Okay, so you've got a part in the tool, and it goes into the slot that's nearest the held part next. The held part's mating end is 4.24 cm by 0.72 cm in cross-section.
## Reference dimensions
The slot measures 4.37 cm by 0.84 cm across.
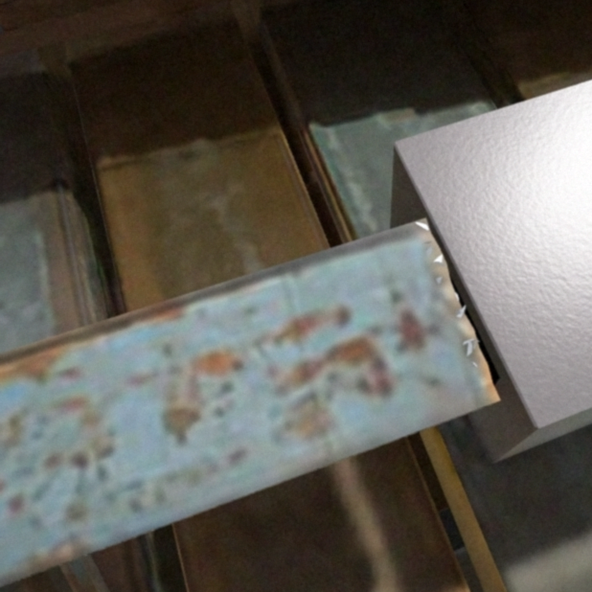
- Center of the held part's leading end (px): (462, 307)
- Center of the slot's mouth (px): (457, 301)
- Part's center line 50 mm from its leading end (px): (238, 385)
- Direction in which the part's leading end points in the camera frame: [0.94, -0.32, 0.13]
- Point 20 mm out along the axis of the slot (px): (380, 329)
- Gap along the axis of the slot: 3.8 mm
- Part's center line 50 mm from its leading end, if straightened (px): (239, 388)
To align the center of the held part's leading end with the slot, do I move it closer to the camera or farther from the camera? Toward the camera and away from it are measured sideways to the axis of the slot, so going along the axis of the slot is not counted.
Farther
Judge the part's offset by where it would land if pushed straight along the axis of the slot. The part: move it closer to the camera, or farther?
Farther
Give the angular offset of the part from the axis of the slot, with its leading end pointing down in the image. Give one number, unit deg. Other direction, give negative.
+1
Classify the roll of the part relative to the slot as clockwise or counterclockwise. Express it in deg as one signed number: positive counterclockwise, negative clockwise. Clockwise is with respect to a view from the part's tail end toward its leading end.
-8
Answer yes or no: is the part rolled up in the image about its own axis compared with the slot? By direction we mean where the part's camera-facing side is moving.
No
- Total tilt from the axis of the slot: 1°
